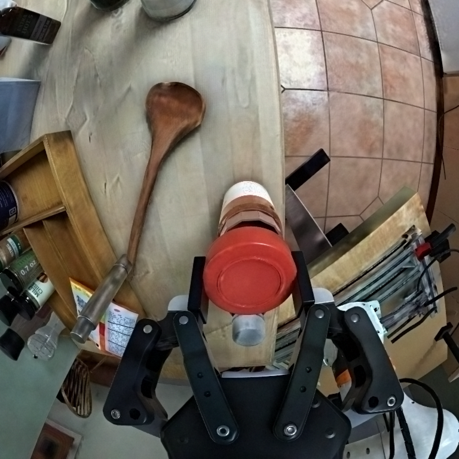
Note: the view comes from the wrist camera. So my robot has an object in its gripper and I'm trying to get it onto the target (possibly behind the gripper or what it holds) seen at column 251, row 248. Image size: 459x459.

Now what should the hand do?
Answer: Move the object 3 mm to the right and 4 mm further from the camera. Then guide it straight on.

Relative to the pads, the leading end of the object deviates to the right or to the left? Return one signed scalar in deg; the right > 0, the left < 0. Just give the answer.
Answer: -0.6
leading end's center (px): [248, 265]
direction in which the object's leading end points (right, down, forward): [0.02, -0.45, 0.89]
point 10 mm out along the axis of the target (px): [252, 255]
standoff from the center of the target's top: 28 mm
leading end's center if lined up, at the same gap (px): [254, 270]
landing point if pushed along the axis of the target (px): [247, 243]
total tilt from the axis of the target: 0.9°
